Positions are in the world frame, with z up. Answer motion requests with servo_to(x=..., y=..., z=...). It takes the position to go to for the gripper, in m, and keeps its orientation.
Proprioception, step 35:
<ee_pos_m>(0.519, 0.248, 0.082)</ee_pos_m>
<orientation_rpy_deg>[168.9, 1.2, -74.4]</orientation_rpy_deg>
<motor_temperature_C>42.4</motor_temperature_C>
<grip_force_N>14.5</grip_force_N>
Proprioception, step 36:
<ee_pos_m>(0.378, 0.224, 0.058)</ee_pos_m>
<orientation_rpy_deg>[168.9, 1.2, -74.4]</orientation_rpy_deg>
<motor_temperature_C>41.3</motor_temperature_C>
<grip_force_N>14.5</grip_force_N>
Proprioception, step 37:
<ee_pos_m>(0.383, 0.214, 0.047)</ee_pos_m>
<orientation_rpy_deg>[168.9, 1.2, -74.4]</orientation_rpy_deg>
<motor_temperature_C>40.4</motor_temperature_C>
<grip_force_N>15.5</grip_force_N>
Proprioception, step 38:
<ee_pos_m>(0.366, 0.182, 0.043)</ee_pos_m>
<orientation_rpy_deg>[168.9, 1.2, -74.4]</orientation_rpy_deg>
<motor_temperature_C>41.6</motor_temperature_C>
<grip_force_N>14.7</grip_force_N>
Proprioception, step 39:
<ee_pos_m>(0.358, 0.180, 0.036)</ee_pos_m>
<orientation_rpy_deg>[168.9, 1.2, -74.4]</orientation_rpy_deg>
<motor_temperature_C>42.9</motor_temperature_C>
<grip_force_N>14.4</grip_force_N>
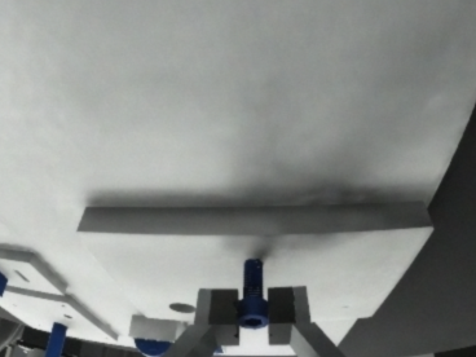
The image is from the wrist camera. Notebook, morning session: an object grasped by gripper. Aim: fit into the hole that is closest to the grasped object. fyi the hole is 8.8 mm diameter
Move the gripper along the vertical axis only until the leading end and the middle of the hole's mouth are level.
servo_to(x=0.358, y=0.180, z=0.034)
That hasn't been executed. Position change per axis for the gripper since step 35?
(-0.161, -0.068, -0.046)
